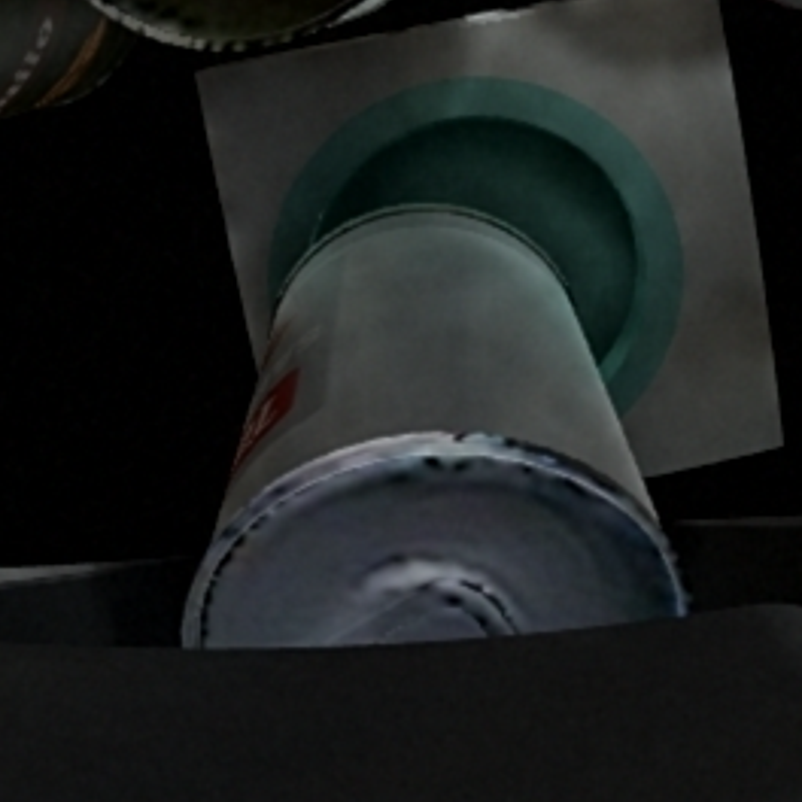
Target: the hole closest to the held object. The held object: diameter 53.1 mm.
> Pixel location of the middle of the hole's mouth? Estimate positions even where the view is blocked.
[476, 285]
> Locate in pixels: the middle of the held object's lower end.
[424, 353]
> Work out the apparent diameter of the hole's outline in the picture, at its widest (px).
342 px
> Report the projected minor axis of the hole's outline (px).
326 px
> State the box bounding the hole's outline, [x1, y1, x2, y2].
[305, 115, 646, 444]
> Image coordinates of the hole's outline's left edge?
[305, 289]
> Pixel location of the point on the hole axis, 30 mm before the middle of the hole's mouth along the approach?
[482, 334]
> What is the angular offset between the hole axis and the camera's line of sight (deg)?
14.3°
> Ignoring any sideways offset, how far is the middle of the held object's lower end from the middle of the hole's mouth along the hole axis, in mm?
Unclear from nearly end-on: probably 0 to 12 mm. A look from the side would help.
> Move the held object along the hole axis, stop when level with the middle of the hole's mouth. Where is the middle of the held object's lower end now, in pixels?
[425, 344]
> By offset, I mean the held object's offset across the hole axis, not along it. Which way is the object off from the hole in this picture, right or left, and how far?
Left, 9.2 mm
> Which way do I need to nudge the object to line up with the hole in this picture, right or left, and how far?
Right, 9.2 mm
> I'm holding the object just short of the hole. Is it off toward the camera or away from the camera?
It's off away from the camera.
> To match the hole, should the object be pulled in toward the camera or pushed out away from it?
Pulled in
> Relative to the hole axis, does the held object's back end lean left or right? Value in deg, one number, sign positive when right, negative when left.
+1.8
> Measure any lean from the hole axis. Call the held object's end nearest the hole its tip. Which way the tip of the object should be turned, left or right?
It should be turned to the right.
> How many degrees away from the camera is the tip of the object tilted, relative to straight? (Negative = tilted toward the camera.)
-4.8°
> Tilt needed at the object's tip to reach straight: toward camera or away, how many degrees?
Away, 4.8°
